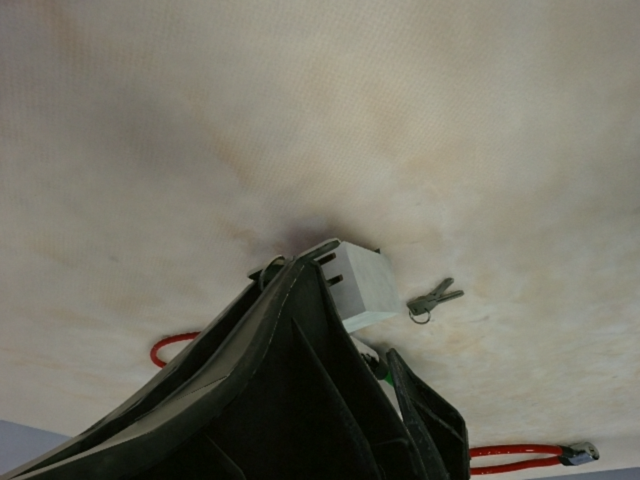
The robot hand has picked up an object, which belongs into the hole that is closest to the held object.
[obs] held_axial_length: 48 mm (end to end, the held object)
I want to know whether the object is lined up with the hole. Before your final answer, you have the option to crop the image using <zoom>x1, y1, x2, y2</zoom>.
<zoom>240, 230, 390, 380</zoom>
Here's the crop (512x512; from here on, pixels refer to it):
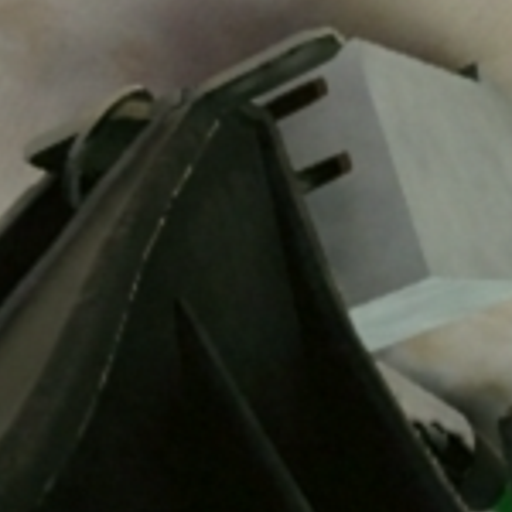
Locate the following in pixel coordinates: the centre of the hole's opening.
[288, 188]
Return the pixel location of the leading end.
[302, 191]
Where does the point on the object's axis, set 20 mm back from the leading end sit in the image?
[214, 162]
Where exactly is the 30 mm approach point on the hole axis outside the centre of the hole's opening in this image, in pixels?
[154, 169]
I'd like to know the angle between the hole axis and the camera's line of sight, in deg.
33°
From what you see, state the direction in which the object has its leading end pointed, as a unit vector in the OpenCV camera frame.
[0.58, 0.28, 0.77]
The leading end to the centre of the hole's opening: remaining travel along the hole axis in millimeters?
1.0 mm
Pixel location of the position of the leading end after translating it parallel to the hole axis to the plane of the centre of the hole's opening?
[306, 191]
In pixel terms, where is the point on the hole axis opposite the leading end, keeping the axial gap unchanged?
[284, 188]
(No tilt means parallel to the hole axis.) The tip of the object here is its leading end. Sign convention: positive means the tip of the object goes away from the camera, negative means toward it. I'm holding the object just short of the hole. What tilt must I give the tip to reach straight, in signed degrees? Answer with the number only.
3
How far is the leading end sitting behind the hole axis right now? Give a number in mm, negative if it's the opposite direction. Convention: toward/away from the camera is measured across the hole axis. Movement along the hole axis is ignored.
-3.0
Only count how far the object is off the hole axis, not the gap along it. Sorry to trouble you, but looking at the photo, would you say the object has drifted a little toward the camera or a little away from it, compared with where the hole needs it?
toward
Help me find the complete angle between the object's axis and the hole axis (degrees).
6°
